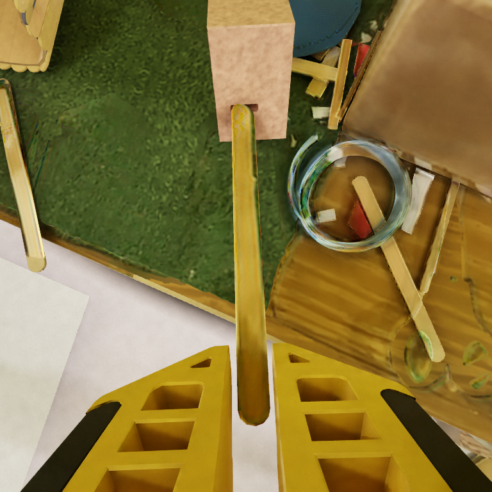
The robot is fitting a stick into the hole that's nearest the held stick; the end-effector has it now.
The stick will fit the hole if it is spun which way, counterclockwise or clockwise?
counterclockwise

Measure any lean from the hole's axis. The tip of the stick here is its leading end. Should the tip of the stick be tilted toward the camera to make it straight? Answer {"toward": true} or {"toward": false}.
{"toward": false}

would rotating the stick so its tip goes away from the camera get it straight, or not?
yes

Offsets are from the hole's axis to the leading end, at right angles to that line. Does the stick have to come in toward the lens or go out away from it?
out

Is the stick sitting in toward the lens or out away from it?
in

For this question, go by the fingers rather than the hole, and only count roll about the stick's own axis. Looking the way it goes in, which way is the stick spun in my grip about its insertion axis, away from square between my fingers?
Clockwise
